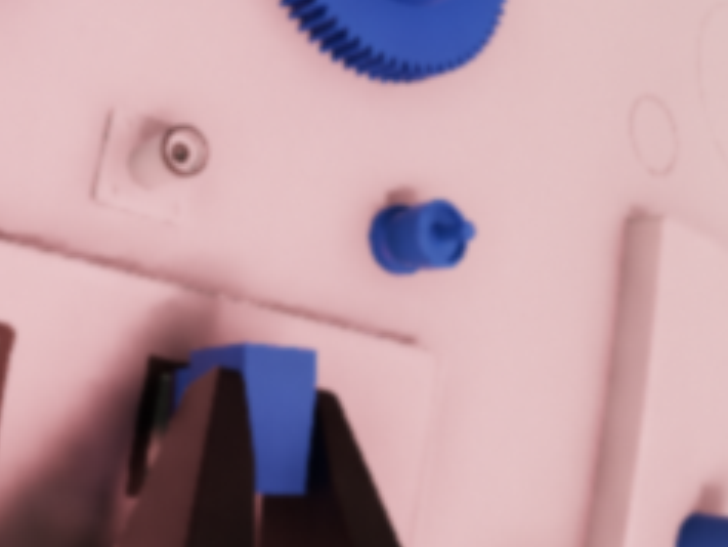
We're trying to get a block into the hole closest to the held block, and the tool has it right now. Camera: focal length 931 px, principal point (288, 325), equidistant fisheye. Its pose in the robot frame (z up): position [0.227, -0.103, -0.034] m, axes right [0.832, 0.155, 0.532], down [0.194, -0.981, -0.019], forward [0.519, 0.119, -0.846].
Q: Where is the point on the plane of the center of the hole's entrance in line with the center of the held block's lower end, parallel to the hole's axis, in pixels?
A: (181, 420)

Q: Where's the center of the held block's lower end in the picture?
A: (189, 422)

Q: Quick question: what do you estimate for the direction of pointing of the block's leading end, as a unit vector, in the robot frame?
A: [-0.02, -0.09, -1.00]

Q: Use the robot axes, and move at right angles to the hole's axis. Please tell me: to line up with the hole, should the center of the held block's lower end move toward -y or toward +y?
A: -y

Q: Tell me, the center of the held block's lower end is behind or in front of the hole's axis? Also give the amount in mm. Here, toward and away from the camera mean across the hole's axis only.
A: 0 mm

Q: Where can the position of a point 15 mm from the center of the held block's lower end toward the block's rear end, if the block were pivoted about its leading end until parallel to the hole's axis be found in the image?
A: (233, 429)

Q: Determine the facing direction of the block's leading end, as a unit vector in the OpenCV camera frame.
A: [-0.56, 0.10, 0.82]

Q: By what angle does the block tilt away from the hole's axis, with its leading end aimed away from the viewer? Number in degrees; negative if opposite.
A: -1

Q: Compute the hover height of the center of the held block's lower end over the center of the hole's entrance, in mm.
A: 3 mm

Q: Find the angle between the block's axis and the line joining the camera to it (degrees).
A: 28°

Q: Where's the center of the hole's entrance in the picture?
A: (178, 432)

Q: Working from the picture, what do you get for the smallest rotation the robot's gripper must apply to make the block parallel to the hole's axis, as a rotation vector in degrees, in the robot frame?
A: [5, -1, 0]
